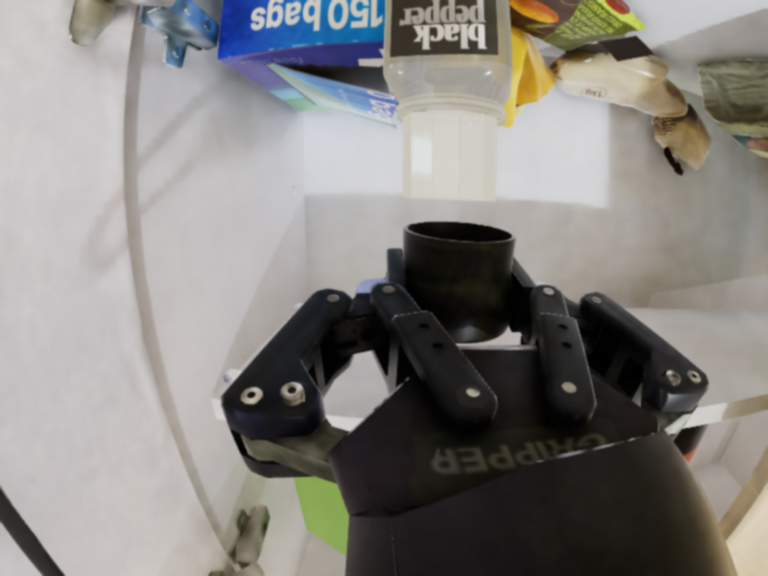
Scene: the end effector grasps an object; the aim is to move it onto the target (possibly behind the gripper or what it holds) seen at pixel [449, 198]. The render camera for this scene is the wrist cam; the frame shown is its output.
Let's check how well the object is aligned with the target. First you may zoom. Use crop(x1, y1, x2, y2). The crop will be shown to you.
crop(370, 110, 620, 360)
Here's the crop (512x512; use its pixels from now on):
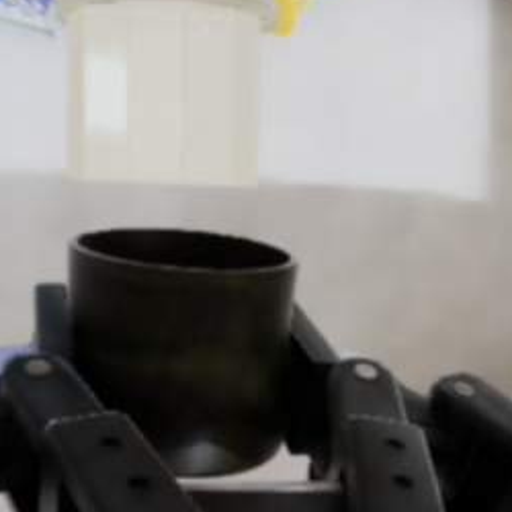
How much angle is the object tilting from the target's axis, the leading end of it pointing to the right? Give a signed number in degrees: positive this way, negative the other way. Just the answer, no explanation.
1
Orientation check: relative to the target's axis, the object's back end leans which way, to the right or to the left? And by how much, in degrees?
left, 1 degree
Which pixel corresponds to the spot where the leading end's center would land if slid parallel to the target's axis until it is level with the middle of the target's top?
(186, 184)
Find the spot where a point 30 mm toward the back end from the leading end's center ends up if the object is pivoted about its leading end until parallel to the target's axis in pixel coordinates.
(176, 389)
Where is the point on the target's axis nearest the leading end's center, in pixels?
(161, 237)
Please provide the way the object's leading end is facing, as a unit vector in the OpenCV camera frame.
[0.01, -0.94, -0.34]
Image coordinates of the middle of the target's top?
(162, 180)
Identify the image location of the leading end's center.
(184, 245)
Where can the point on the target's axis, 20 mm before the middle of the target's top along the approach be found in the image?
(159, 271)
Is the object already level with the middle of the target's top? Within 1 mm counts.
no
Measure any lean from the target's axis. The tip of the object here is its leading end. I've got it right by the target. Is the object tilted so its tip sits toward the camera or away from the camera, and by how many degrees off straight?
Tip toward the camera, 3°
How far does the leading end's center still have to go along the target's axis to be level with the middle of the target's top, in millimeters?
12 mm
